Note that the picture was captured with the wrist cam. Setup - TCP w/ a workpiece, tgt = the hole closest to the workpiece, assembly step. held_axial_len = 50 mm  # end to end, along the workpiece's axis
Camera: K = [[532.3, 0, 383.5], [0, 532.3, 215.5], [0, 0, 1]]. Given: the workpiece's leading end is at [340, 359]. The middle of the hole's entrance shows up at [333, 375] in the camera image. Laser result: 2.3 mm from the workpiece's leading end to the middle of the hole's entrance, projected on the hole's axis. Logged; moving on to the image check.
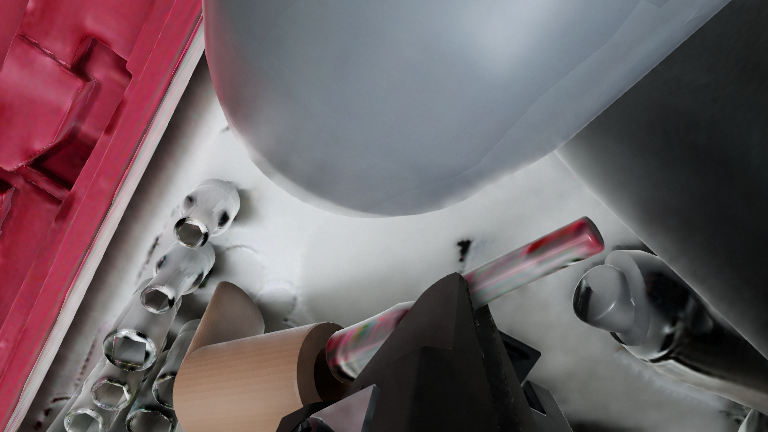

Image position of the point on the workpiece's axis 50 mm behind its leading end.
[599, 237]

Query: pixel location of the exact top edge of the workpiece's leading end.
[333, 334]

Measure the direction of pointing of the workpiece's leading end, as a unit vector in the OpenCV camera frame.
[-0.76, 0.46, 0.45]

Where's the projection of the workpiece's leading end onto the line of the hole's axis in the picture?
[343, 374]

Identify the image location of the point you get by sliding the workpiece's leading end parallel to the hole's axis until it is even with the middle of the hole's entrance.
[330, 361]

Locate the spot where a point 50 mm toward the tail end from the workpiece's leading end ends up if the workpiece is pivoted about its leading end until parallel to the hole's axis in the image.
[630, 315]

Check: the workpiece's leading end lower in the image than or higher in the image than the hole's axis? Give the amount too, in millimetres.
Higher, 2.5 mm

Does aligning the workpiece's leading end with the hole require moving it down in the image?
Yes

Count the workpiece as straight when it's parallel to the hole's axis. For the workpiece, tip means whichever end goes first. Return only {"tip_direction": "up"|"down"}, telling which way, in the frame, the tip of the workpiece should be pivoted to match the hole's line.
{"tip_direction": "up"}
